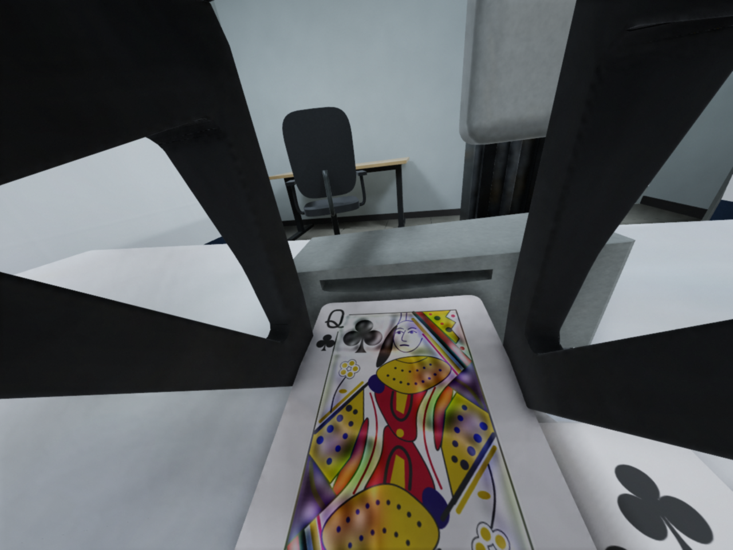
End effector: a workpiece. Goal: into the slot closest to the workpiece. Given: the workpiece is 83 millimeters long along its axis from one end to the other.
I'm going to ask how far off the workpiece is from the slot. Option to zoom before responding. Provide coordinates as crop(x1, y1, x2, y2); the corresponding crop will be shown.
crop(170, 120, 600, 550)
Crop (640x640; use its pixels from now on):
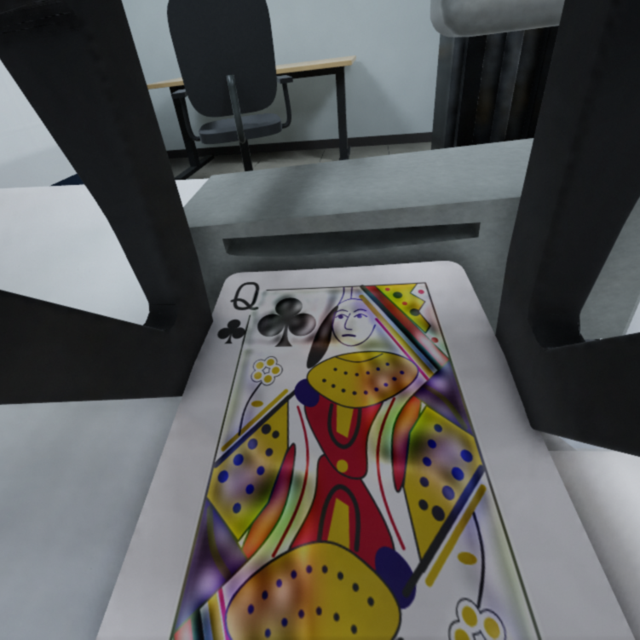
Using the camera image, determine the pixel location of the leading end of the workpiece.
(337, 267)
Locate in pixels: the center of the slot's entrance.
(345, 242)
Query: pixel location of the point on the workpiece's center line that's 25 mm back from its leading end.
(339, 361)
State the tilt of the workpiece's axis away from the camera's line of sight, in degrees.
42°
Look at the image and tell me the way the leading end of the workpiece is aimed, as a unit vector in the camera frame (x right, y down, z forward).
[0.09, -0.58, 0.81]
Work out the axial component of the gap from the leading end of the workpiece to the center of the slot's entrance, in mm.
4 mm
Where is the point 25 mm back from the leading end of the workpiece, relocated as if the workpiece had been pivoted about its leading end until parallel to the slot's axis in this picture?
(340, 350)
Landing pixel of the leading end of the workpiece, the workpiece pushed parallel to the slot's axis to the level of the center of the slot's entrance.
(336, 259)
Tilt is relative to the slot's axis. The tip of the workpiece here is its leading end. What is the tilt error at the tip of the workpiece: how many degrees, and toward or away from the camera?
7° toward the camera
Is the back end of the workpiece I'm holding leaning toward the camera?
No.
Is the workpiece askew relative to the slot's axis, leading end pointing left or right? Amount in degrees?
right, 1°
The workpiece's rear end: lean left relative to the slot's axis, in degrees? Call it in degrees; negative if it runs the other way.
1
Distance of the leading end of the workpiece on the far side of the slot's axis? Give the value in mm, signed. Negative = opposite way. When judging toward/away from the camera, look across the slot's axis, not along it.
5
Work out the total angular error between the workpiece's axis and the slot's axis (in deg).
7°
